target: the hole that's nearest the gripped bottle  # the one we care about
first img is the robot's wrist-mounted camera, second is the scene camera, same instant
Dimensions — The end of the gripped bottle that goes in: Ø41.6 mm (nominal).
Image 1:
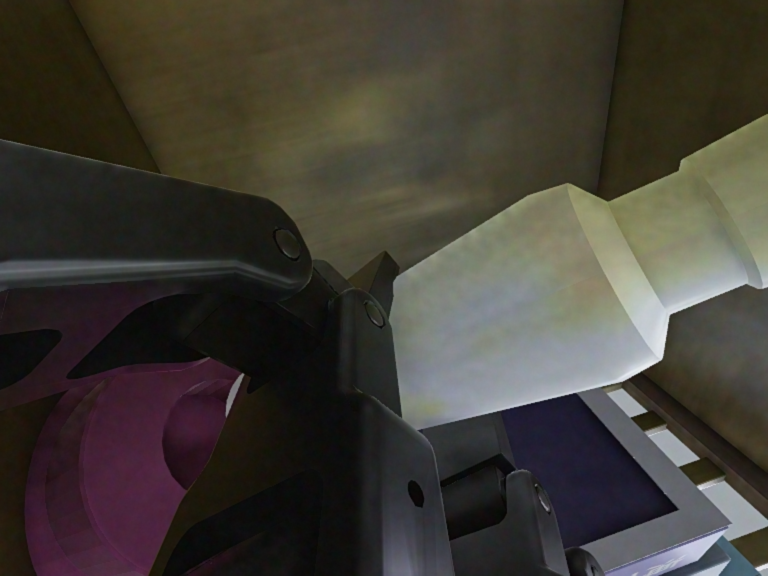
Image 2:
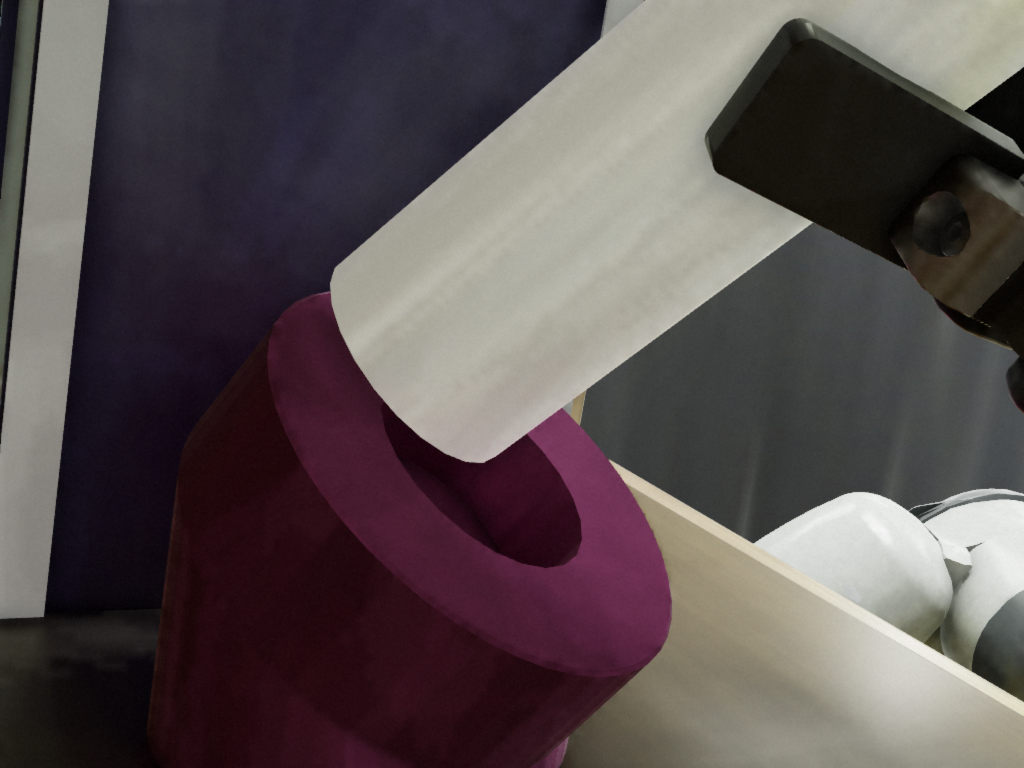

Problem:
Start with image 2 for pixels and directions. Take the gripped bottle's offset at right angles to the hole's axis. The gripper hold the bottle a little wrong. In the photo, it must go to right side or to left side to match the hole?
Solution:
Right side

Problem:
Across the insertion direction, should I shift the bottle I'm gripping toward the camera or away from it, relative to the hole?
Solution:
I should shift it toward the camera.

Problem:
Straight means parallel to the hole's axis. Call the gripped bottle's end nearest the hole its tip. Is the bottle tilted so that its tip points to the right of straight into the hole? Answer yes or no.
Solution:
no

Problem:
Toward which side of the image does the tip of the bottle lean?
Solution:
Left

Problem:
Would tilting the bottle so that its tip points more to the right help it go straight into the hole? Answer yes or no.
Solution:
yes
